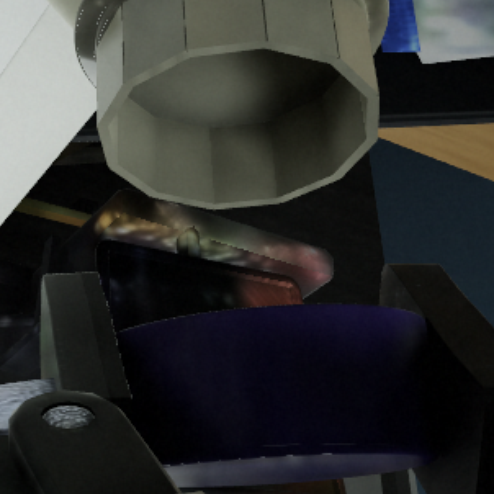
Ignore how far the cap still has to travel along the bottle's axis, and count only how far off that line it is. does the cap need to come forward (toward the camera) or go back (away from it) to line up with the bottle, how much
forward, 14.3 mm

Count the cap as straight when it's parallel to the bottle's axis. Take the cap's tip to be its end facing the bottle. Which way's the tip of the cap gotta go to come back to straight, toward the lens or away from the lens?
Away

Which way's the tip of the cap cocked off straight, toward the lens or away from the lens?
Toward
